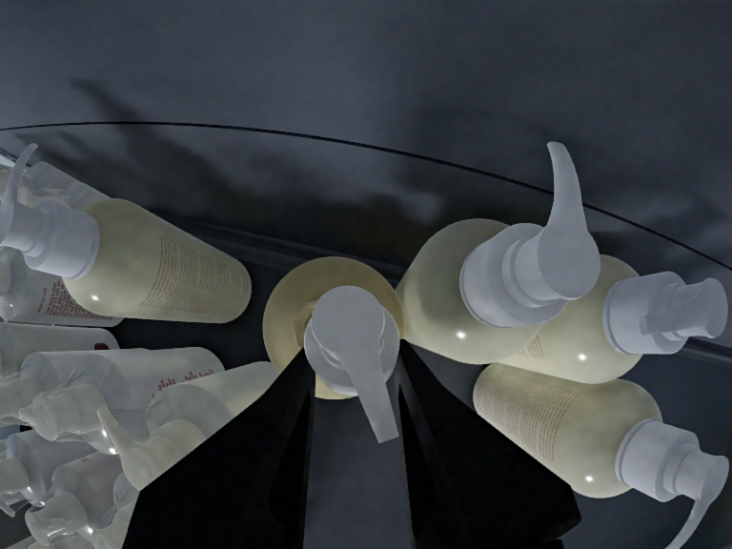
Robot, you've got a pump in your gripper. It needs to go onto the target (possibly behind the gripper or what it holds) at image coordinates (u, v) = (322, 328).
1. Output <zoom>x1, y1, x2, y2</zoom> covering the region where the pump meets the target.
<zoom>240, 250, 430, 440</zoom>
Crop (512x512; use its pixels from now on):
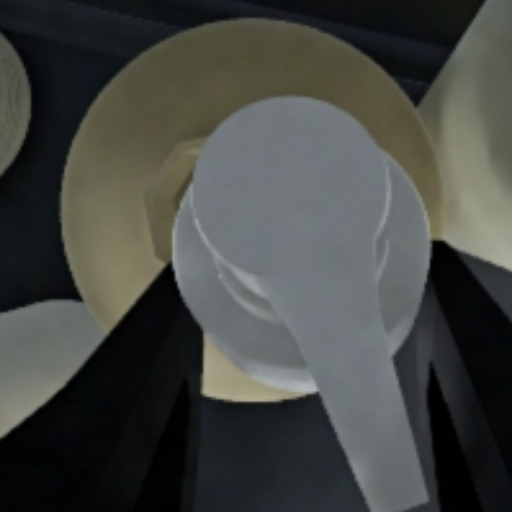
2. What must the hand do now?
Swing the pump's rear end 17.0 deg toward the bottom of the picture, pivoting on its leading end. Move the pump 13.1 mm to the left and 9.0 mm toward the top of the picture. Then push it straight on.
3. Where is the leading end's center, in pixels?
(308, 280)
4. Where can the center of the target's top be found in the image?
(222, 211)
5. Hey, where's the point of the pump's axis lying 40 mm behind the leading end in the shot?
(288, 184)
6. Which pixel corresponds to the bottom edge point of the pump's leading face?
(306, 392)
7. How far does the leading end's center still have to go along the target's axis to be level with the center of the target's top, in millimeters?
Unclear when looking along the axis: about 4 to 19 mm. A side view would settle it.
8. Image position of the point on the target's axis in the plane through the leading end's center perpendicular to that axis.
(208, 211)
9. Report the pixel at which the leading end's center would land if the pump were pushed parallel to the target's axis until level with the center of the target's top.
(312, 273)
